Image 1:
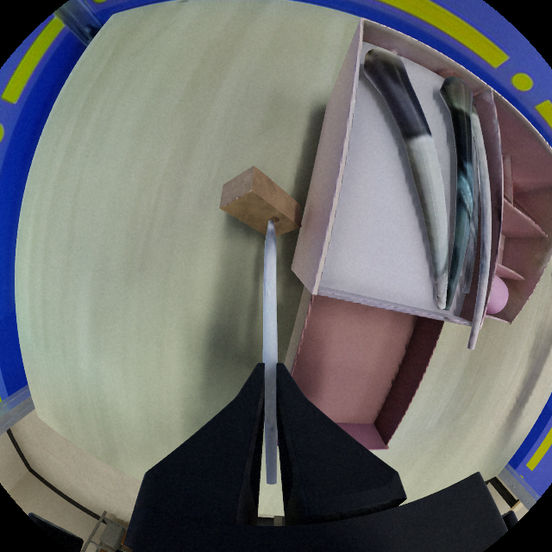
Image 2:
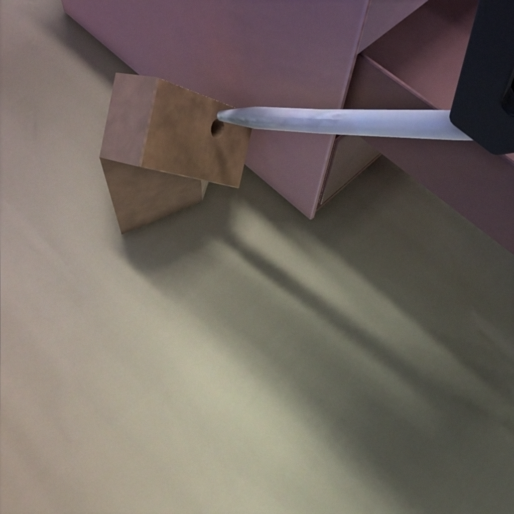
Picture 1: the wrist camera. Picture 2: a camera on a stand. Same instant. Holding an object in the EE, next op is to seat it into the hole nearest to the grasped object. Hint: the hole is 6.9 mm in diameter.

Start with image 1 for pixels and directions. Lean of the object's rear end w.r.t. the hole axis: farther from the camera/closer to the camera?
closer
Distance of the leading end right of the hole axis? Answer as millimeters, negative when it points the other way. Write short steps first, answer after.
Leading end at [271, 221], hole at [274, 219]
Gap along the axis ≈ 6.6 mm
Pushed straight in, it lands at [271, 212]
Its miss has a component of 3.2 px left
Scale that way ≈ 1.59 px/mm
Offset = 3.2 / 1.59 = 2.0 mm
Final answer: -2.0
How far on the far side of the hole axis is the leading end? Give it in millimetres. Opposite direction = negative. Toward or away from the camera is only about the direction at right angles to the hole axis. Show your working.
Image 1: leading end at [271, 221], hole at [274, 219]
Image 2: leading end at [220, 115], hole at [217, 128]
Let g be the gap along the axis, d the offset away from image 1's camera, and s the offset to the right in image 1
s ≈ -2.0 mm
In image 1 it looks 1.3 mm out along the axis: 0.84 g + 0.54 d = 1.3
In image 2 it looks -4.2 mm across the axis (down is positive): 0.71 d - 0.71 s = -4.2
Solving: g = 6.6 mm, d = -7.9 mm
Final answer: -7.9
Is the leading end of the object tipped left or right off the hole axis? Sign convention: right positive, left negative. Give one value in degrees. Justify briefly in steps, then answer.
Leading end at [271, 221]
50 mm back along its center line: [270, 301]
If it were straight, that would be at [269, 303]
The difference has a component of 1.0 px right
At about 1.95 px/mm, that's 1.0 / 1.95 = 0.5 mm
Its rear end leans asin(0.5 / 50) = 1° that way, so its leading end points left
Final answer: -1
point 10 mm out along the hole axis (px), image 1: [274, 233]
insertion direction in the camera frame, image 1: [0.01, -0.94, 0.33]
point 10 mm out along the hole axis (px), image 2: [239, 132]
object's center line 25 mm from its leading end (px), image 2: [280, 117]
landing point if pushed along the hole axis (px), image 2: [205, 113]
